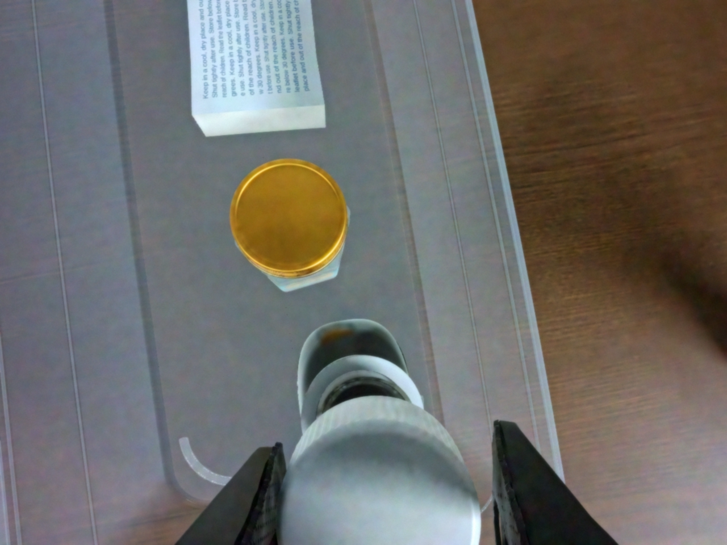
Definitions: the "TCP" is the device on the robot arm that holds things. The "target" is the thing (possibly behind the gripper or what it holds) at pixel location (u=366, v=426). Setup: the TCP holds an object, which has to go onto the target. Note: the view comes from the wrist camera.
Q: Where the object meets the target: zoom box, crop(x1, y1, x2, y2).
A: crop(240, 235, 550, 545)
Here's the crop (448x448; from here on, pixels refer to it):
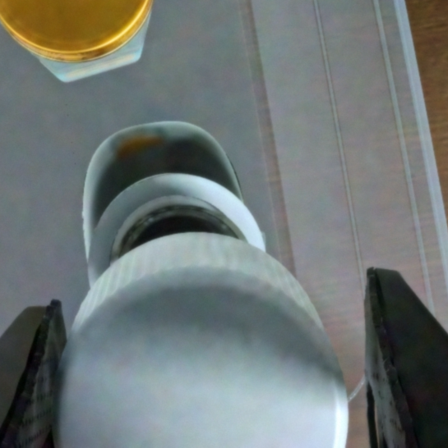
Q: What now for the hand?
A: Tilt the object's back end 4° to the right and 7° toward the top of the picture, pivoting on its leading end. Shift the object 6 mm toward the top of the picture. Then push it straight on.
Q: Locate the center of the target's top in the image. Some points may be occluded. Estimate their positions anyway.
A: (183, 277)
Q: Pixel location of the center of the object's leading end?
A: (197, 359)
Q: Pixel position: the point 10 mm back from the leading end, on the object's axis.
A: (198, 394)
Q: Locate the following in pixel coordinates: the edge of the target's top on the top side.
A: (183, 200)
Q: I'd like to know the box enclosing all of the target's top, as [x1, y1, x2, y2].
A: [109, 202, 256, 353]
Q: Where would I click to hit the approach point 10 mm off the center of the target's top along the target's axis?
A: (187, 287)
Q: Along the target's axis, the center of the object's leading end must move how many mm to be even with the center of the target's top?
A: Hard to tell when looking along the axis: probably 19 to 33 mm. A look from the side would settle it.
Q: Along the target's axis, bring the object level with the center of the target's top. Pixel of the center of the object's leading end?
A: (183, 318)
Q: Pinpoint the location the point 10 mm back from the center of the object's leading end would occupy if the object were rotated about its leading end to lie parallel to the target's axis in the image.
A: (204, 382)
